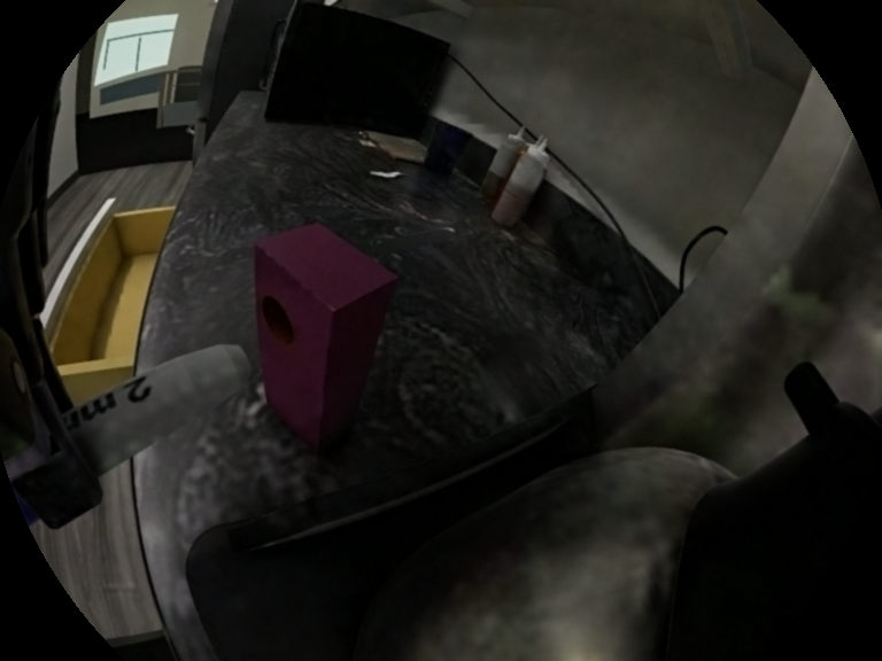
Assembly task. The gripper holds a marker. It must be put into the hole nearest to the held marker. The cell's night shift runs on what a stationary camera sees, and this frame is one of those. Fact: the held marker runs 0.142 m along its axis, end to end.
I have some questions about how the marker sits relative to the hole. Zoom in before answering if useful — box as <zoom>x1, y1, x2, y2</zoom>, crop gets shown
<zoom>60, 210, 380, 530</zoom>
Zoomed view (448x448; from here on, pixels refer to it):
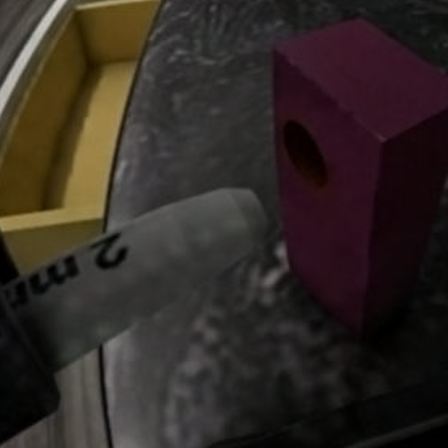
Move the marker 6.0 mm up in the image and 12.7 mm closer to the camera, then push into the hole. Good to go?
Not yet. That move goes the wrong way. Tilt the marker's tail end 5° down in the image and 4° farther from the camera, pivoting on its leading end. Shift the marker 6.0 mm up in the image and 12.7 mm farther from the camera. Then push it straight in.
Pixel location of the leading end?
(257, 209)
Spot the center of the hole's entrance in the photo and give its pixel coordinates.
(303, 155)
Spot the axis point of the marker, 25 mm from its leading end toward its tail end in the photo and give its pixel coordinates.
(165, 256)
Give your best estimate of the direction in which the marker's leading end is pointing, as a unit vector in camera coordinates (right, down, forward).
[0.48, -0.34, 0.81]
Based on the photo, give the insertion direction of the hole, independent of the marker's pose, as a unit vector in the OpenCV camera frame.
[0.50, -0.43, 0.75]
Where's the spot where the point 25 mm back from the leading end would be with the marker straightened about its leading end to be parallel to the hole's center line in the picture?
(169, 265)
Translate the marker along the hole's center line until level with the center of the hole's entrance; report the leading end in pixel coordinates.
(331, 165)
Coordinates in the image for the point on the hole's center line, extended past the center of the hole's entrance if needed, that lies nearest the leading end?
(234, 194)
